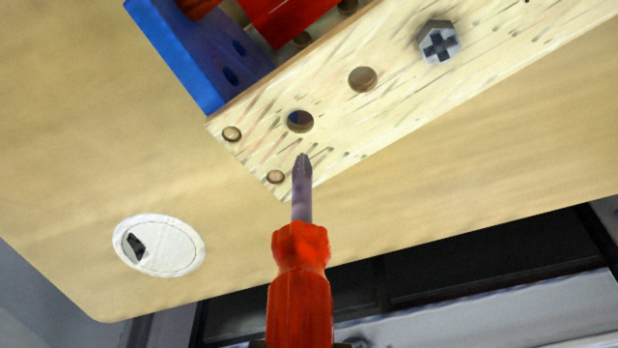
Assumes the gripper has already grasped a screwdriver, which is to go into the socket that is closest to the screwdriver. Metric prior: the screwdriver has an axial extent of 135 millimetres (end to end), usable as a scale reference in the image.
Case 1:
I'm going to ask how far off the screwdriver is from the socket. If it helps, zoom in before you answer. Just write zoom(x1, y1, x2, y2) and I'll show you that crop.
zoom(230, 80, 360, 210)
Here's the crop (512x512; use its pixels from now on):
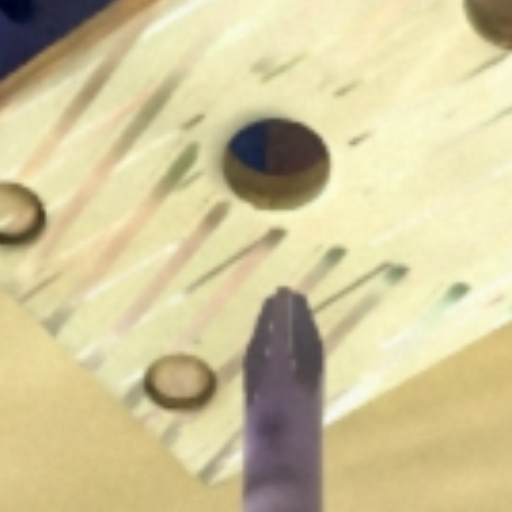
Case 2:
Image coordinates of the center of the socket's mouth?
(277, 166)
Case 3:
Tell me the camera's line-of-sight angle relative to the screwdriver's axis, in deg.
40°
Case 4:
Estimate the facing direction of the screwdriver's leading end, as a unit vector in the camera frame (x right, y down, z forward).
[0.00, -0.67, 0.74]
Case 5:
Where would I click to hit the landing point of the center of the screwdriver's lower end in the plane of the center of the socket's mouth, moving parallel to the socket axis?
(288, 192)
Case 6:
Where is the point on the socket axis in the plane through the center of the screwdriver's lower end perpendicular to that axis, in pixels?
(273, 271)
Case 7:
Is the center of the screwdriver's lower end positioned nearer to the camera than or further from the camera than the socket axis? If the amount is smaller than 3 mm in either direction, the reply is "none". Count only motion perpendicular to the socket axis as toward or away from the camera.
Further
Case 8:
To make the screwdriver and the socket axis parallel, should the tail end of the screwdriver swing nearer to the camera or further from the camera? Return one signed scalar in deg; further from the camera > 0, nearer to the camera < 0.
-3
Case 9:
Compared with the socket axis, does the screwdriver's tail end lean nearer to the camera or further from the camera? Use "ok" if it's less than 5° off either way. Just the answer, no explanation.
ok
